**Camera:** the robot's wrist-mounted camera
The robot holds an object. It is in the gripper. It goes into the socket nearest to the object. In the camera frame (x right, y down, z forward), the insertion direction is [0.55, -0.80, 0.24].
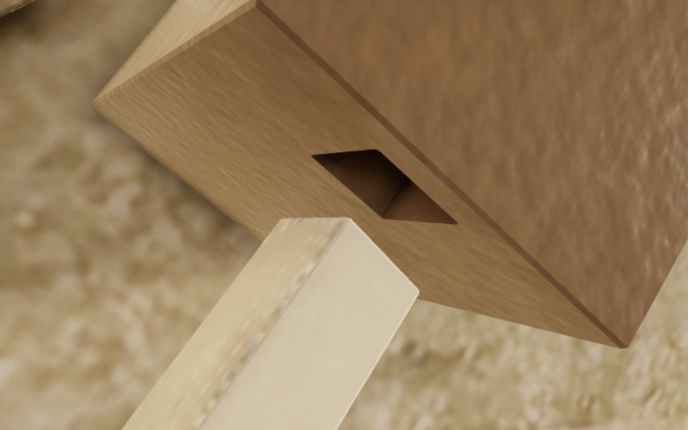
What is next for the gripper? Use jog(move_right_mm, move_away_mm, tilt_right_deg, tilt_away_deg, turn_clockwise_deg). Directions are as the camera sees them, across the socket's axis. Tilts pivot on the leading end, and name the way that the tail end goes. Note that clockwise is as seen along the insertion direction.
jog(-0.9, 4.2, 1, 4, 0)
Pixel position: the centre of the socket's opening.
[380, 187]
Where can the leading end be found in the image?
[349, 249]
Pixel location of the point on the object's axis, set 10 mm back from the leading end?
[294, 326]
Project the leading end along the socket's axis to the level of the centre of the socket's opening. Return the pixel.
[394, 183]
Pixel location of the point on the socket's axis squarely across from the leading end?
[337, 250]
